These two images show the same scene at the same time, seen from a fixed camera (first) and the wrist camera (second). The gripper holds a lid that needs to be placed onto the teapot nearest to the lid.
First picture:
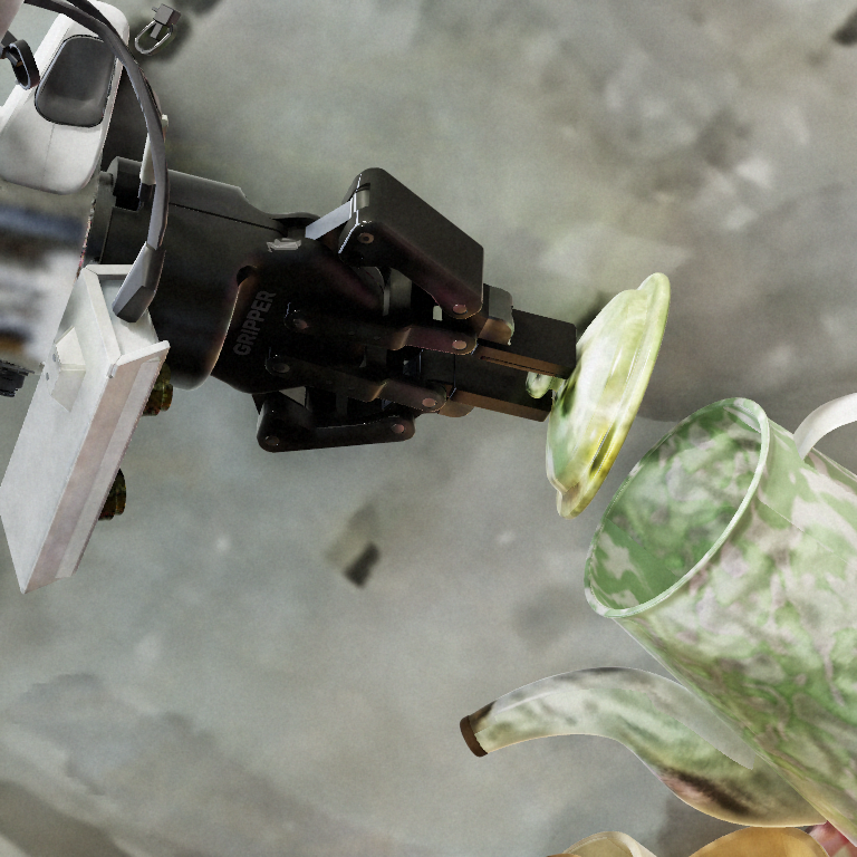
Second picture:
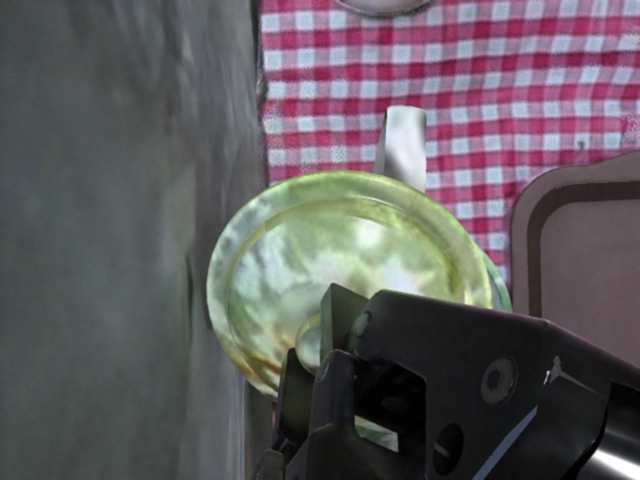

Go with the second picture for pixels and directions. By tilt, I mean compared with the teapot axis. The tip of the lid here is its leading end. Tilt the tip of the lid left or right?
Left
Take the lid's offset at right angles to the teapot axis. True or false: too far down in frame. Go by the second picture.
False
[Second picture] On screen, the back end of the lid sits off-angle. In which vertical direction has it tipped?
Down
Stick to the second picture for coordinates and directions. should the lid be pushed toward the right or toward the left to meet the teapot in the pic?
toward the right
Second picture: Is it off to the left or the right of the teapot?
left
